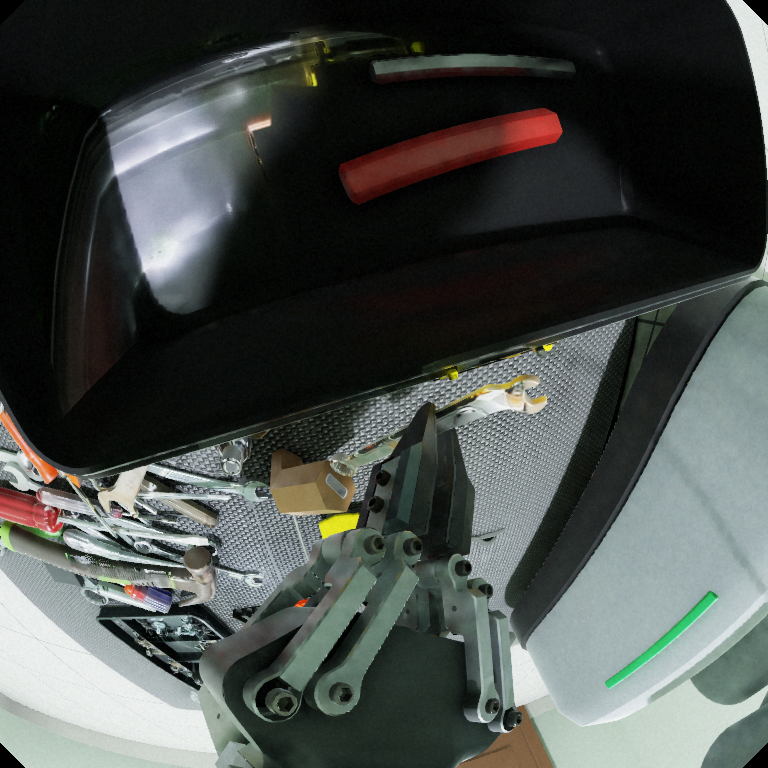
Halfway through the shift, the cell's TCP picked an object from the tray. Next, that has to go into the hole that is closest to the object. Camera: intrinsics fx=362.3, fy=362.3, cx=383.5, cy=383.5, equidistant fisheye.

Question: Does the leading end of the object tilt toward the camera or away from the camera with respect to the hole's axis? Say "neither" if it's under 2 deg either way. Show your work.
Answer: Leading end at (336, 467)
50 mm back along its center line: (391, 446)
If it were straight, that would be at (408, 452)
The difference has a component of 13.3 px toward the camera
At about 1.17 px/mm, that's 13.3 / 1.17 = 11.4 mm
Its back end leans asin(11.4 / 50) = 13° that way, so its leading end points away from the camera
=> Away
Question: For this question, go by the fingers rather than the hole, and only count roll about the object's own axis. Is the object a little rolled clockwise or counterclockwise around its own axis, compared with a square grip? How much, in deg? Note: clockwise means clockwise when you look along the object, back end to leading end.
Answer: Clockwise, 5 deg
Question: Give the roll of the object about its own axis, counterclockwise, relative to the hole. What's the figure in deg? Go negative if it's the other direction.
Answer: 1
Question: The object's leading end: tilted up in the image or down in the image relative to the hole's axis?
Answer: Down
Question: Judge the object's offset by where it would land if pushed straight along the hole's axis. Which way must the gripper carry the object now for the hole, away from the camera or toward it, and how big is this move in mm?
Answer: Away from the camera, 3.4 mm.
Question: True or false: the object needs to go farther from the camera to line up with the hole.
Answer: True
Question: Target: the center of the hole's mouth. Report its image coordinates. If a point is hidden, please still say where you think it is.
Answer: (336, 486)
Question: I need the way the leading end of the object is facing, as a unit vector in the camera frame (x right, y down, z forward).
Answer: [-0.61, 0.38, 0.70]
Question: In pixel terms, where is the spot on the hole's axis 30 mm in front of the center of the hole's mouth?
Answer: (376, 479)
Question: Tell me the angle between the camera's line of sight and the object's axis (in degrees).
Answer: 33 deg
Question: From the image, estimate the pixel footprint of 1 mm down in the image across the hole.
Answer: 1.7
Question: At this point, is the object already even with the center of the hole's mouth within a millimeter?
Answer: No
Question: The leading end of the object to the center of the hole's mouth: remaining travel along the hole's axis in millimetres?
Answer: 6.2 mm
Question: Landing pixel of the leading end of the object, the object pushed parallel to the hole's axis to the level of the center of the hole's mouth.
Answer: (329, 469)
